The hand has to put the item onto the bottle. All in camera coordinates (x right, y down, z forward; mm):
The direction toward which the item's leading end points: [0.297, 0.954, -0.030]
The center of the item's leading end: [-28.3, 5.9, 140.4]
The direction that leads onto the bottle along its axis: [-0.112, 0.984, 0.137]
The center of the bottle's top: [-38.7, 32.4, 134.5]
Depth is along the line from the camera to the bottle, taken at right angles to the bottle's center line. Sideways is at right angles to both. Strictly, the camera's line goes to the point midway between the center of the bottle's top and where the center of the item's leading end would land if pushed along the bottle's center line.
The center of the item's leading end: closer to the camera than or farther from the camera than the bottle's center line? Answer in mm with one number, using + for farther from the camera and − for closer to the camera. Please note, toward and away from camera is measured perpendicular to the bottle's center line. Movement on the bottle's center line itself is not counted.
8
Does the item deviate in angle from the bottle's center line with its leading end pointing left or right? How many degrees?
20.9° right
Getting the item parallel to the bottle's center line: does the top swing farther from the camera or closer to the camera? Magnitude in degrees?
15.1° closer
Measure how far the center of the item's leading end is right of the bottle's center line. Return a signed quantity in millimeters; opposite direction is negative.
9
